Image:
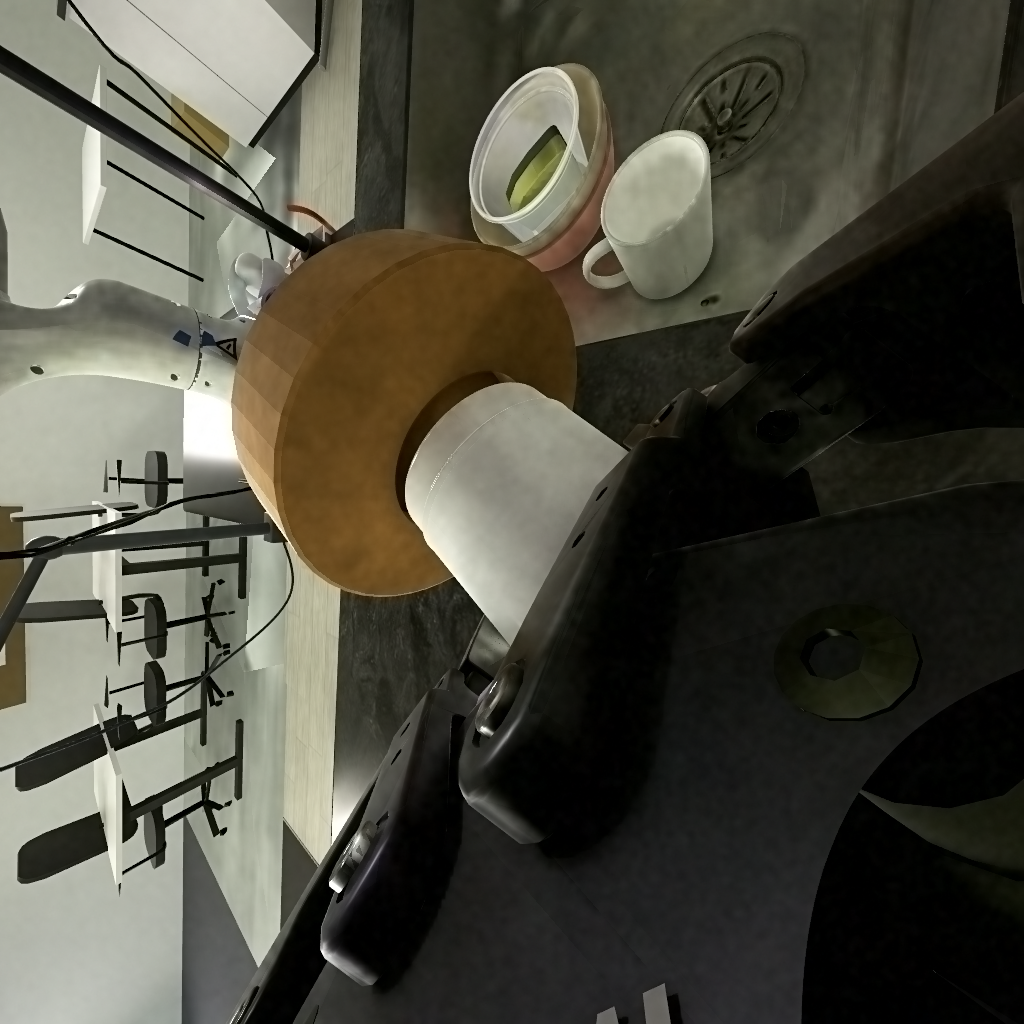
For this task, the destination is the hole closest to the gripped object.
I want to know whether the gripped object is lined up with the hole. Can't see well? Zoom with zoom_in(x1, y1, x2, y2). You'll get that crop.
zoom_in(240, 290, 600, 650)
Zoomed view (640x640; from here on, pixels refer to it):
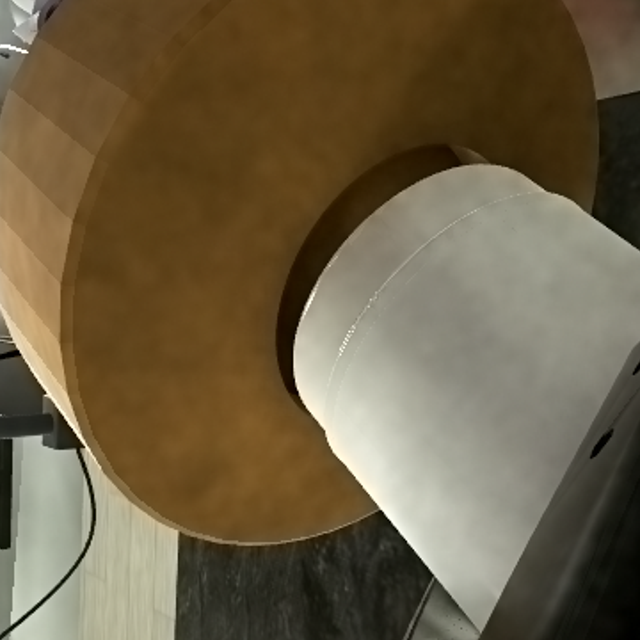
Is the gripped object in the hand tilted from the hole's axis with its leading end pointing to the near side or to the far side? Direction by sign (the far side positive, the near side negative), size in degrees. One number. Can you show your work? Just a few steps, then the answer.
Leading end at [427, 305]
30 mm back along its center line: [518, 392]
If it were straight, that would be at [529, 372]
The difference has a component of 4.1 px to the far side
At about 2.2 px/mm, that's 4.1 / 2.2 = 1.9 mm
Its rear end leans asin(1.9 / 30) = 4° that way, so its leading end points to the near side
Answer: -4
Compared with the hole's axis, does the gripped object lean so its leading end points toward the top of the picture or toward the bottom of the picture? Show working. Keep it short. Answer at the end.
Leading end at [427, 305]
30 mm back along its center line: [518, 392]
If it were straight, that would be at [529, 372]
The difference has a component of 22.3 px toward the bottom of the picture
At about 5.05 px/mm, that's 22.3 / 5.05 = 4.4 mm
Its rear end leans asin(4.4 / 30) = 8° that way, so its leading end points toward the top of the picture
Answer: up
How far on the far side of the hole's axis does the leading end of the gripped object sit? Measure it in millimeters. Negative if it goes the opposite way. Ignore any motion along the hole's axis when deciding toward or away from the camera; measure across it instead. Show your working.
Leading end at [427, 305], hole at [413, 301]
Gap along the axis ≈ 6.7 mm
Pushed straight in, it lands at [407, 292]
Its miss has a component of 10.5 px to the near side
Scale that way ≈ 2.83 px/mm
Offset = 10.5 / 2.83 = 3.7 mm
Answer: -3.7
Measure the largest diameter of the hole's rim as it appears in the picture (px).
312
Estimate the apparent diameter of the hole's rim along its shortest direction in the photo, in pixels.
204
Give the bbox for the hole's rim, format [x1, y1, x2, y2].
[276, 145, 516, 429]
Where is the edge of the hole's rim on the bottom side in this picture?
[332, 427]
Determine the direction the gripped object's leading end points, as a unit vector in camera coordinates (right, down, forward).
[-0.65, -0.64, 0.40]
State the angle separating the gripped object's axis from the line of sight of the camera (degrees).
56
